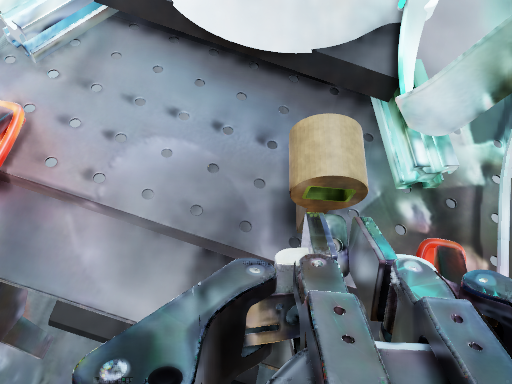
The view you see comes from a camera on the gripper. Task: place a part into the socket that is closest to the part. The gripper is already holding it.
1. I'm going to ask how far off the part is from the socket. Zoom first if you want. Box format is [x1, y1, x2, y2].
[300, 160, 400, 260]
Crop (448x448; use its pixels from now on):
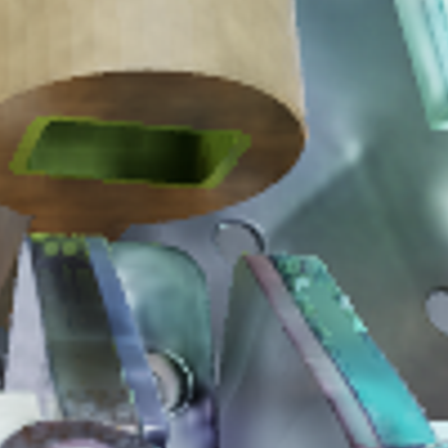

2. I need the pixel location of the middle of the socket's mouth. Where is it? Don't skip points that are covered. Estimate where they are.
(128, 153)

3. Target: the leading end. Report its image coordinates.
(134, 249)

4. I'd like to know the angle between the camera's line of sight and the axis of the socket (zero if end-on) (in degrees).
63.2

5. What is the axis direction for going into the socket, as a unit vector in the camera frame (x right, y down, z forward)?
[0.02, -0.89, 0.46]

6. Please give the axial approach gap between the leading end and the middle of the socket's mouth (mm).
9

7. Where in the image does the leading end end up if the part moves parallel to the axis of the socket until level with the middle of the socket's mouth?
(129, 165)

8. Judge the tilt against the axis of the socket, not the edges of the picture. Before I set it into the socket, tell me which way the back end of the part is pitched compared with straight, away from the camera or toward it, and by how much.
Away from the camera by 5.9°

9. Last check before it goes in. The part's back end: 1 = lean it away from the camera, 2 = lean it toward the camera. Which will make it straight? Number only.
2

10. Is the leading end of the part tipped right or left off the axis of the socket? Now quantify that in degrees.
0.0 degrees

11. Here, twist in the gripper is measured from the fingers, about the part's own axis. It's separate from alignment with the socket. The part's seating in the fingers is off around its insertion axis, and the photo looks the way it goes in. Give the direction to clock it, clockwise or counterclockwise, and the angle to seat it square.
counterclockwise, 8.9°

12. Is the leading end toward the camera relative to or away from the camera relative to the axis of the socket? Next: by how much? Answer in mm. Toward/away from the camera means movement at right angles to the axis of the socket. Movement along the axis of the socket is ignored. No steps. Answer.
2 mm away

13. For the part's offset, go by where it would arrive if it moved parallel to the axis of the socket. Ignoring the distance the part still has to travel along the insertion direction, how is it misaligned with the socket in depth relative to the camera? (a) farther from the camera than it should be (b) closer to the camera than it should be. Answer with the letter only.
a
